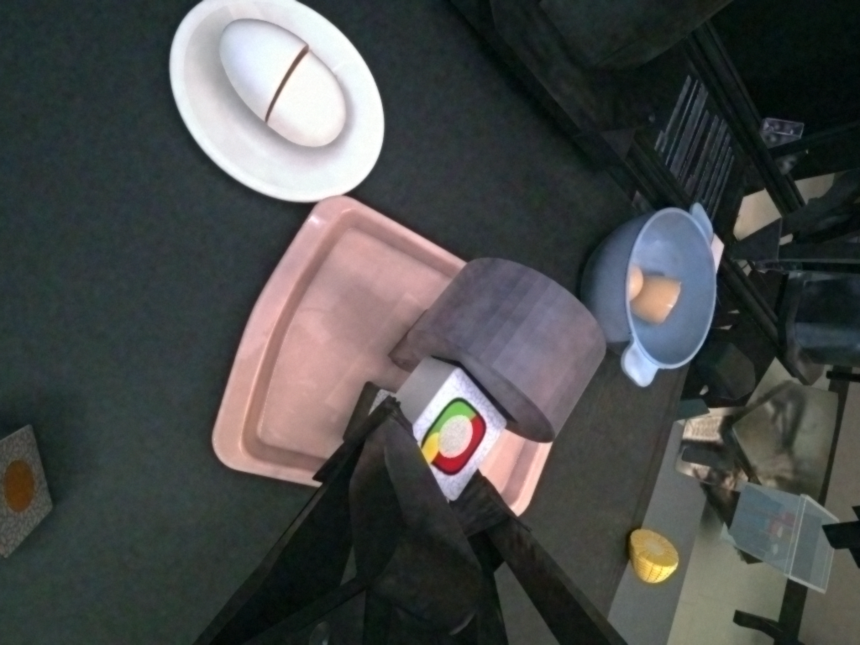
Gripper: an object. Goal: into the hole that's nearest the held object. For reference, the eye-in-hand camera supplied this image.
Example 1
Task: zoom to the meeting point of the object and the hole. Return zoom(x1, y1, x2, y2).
zoom(410, 320, 580, 490)
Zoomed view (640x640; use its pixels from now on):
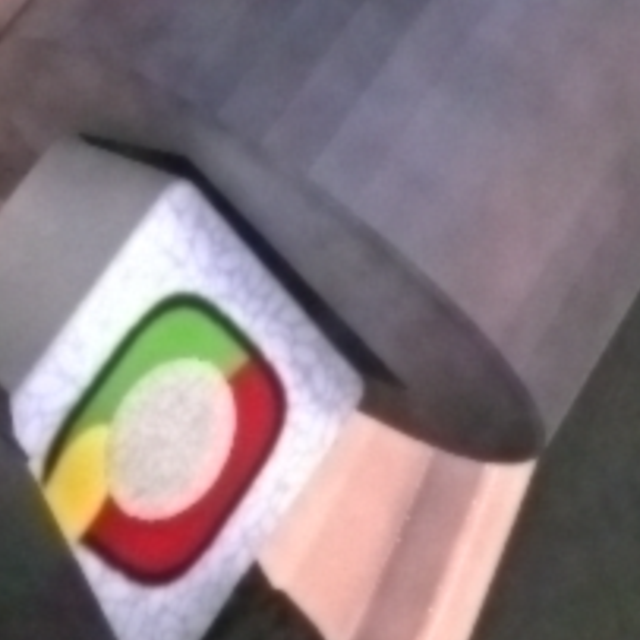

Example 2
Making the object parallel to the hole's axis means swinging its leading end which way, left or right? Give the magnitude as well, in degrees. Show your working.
Leading end at (218, 255)
20 mm back along its center line: (105, 411)
If it were straight, that would be at (105, 411)
The difference has a component of 0.2 px left
At about 10.0 px/mm, that's 0.2 / 10.0 = 0.0 mm
Its rear end leans asin(0.0 / 20) = 0° that way
Final answer: 0°

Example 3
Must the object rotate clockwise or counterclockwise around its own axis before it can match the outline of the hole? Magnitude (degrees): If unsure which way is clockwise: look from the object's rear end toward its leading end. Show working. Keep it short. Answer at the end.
Across its leading end, its midline runs from (119, 148) to (305, 350)
Matched to the hole, that would run from (107, 144) to (319, 357)
So it's rolled about 7° clockwise
Final answer: counterclockwise, 7°

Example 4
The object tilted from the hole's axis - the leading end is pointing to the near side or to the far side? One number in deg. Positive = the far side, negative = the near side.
-1
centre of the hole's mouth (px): (240, 259)
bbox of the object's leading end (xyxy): [63, 128, 373, 383]
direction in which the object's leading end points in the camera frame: [0.61, -0.74, 0.29]
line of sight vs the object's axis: 77°
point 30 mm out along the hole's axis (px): (69, 499)
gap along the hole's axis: 1.1 mm
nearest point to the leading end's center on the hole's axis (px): (234, 268)
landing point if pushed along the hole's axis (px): (223, 247)
